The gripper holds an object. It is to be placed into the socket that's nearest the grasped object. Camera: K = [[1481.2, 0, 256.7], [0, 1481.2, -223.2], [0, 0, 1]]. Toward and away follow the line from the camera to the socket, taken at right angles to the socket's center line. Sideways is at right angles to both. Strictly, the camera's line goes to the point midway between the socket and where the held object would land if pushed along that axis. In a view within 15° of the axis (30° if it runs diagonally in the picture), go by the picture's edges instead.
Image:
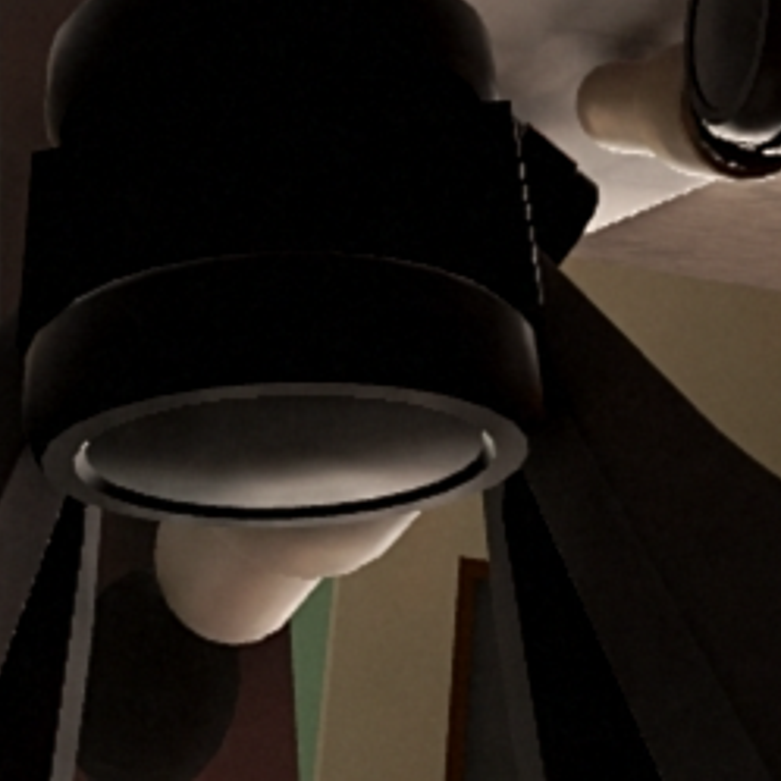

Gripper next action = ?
Swing the object's tail end 12.4° toward the bottom of the picture and 24.7° to the far side, pivoting on its leading end. Move the object 0.012 m toward the bottom of the picture and 0.003 m to the near side. Then push it straight in.
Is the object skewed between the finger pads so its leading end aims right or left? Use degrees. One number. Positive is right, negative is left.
-10.2
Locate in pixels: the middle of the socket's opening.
[152, 680]
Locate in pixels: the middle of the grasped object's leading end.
[231, 556]
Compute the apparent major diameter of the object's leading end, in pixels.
172
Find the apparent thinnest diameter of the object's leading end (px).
153
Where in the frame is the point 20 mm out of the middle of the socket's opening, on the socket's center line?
[256, 718]
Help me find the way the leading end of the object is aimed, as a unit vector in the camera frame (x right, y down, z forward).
[-0.17, 0.64, 0.75]
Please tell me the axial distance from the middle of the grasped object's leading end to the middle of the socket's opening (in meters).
0.004
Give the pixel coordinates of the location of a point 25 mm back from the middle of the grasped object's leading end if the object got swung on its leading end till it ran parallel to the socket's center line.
[373, 584]
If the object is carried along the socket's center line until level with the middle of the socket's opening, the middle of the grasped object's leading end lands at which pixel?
[212, 552]
